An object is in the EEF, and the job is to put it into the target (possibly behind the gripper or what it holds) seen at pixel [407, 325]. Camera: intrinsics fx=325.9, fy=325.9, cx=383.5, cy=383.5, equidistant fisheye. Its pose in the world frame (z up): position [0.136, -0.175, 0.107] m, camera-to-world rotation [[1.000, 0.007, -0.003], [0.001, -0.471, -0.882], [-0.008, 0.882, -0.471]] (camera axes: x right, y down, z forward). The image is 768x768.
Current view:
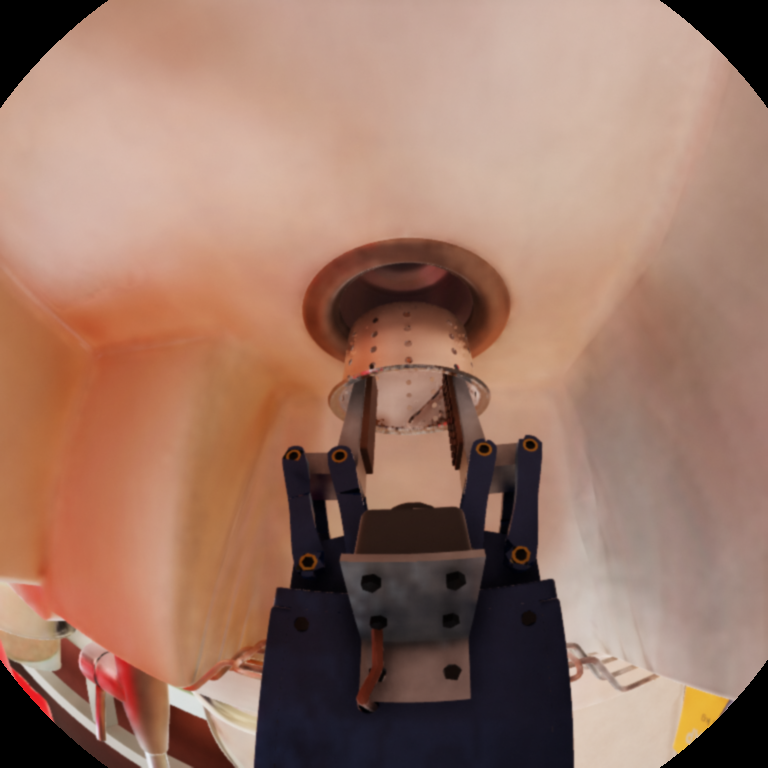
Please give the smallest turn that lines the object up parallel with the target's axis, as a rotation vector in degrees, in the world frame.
[0, 0, 0]
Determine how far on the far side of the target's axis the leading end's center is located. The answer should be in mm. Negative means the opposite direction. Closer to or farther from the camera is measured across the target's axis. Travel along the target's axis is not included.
5.8
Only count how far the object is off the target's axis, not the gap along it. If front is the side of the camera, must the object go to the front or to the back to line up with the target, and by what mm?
To the front, 5.8 mm.
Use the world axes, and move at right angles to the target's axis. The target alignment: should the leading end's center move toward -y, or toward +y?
+y
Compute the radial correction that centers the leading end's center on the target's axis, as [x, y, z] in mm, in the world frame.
[-0.4, 5.8, 0.0]
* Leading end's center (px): (407, 337)
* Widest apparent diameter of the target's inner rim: 167 px
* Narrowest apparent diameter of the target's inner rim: 105 px
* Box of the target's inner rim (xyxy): [323, 263, 490, 368]
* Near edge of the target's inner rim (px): (404, 261)
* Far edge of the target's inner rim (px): (408, 368)
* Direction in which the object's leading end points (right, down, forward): [0.01, -0.88, 0.47]
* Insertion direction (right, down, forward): [0.01, -0.88, 0.47]
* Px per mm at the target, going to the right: 1.8
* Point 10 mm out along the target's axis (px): (407, 340)
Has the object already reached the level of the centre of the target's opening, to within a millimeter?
No
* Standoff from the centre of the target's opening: 3.8 mm
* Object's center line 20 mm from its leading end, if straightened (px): (408, 369)
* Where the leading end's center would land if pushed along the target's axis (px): (407, 332)
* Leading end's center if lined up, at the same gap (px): (407, 331)
